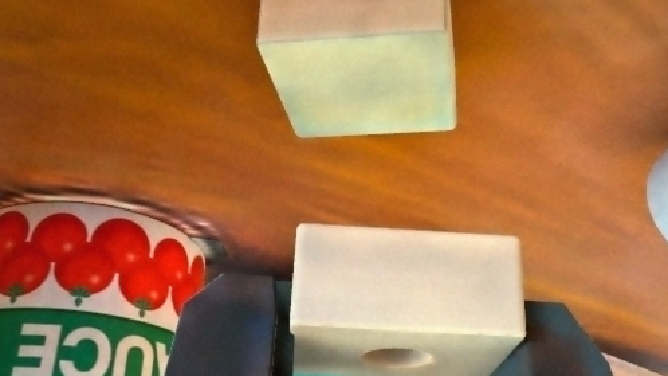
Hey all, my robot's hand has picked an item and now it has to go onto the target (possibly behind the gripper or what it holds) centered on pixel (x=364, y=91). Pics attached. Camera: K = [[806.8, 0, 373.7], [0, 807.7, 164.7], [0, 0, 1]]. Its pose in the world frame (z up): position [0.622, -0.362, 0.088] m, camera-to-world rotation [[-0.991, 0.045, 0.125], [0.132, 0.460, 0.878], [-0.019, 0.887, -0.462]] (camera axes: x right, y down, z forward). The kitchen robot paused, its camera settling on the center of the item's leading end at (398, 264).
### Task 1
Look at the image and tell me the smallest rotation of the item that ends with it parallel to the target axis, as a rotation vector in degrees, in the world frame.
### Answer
[0, -1, 0]

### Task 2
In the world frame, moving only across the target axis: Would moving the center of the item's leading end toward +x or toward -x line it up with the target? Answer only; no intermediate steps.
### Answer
+x

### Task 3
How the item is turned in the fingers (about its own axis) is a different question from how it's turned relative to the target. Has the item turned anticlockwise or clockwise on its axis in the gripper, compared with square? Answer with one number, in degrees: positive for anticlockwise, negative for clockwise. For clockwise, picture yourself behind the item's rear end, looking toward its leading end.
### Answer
3

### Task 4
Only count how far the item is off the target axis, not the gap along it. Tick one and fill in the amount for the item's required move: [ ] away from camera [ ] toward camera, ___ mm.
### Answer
Toward camera, 4.3 mm

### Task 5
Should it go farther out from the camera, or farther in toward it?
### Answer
Farther in toward the camera, 4.3 mm.

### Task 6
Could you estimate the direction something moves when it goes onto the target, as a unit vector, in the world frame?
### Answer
[0.00, 0.00, -1.00]

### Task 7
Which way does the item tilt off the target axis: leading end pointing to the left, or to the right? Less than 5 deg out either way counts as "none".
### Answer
none

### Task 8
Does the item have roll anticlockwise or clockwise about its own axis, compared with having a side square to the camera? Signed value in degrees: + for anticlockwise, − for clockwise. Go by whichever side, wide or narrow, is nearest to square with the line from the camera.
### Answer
-6

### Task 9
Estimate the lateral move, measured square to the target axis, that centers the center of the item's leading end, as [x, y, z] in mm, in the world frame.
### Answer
[5.4, -5.1, 0.0]

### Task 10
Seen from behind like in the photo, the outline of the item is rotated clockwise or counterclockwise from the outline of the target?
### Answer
clockwise

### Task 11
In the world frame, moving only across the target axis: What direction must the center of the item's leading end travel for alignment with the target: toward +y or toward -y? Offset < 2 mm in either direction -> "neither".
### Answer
-y

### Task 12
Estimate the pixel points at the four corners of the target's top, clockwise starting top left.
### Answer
(253, 43), (449, 30), (457, 132), (296, 140)

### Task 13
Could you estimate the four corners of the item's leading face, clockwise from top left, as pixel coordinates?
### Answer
(297, 220), (522, 234), (479, 300), (297, 289)

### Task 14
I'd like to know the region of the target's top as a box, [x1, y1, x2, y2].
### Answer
[253, 30, 457, 140]

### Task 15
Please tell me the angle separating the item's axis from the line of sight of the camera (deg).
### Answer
69

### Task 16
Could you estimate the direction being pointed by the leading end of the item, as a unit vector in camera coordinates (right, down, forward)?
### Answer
[0.03, -0.89, 0.46]

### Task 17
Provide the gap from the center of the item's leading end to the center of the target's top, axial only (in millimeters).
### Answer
28.7

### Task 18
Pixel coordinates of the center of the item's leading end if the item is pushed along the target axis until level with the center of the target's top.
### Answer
(399, 105)
